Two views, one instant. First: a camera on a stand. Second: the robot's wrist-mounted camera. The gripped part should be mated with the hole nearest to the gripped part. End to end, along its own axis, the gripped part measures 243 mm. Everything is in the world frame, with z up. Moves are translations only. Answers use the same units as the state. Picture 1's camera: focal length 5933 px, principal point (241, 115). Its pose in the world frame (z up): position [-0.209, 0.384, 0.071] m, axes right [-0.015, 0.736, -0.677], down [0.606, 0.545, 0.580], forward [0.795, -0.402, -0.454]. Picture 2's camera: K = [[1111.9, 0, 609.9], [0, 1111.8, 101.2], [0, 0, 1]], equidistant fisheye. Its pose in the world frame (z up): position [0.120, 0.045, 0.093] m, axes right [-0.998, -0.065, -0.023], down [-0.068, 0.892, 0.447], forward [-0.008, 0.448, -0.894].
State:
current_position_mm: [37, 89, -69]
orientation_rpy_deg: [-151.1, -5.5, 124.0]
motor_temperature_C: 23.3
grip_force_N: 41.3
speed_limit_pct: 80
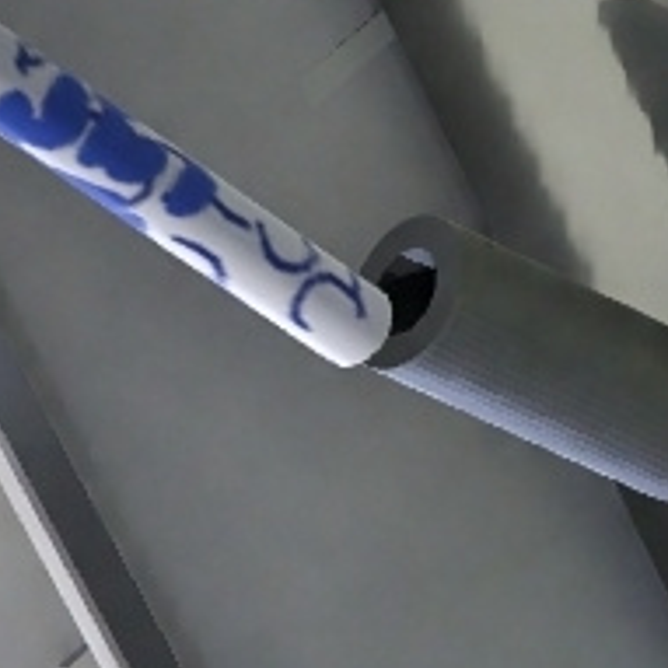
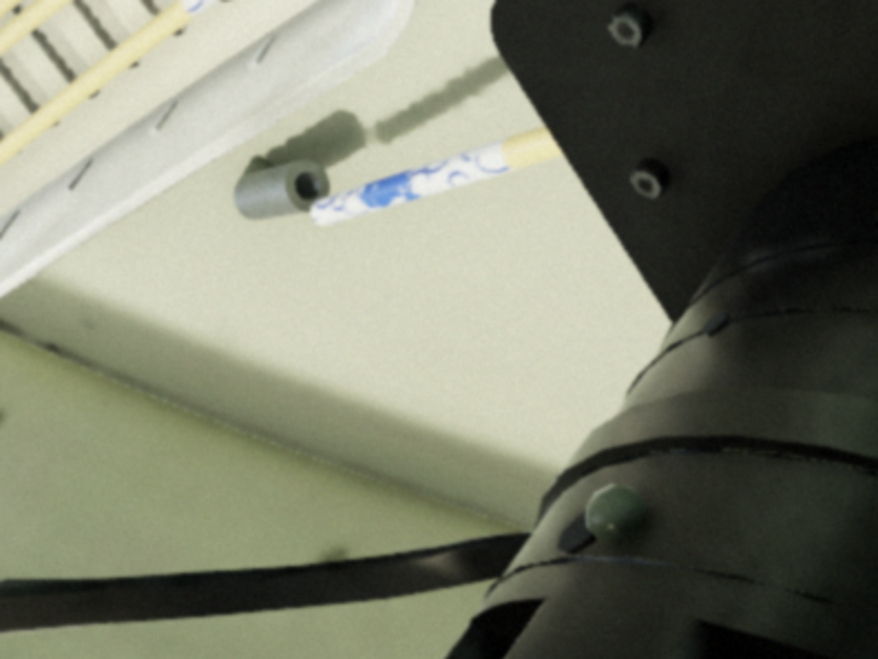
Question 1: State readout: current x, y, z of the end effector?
[37, 89, -69]
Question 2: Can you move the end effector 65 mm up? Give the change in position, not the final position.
[0, 0, 65]
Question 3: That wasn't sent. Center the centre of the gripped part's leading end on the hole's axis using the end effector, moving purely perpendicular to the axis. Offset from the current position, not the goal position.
[1, -6, -5]
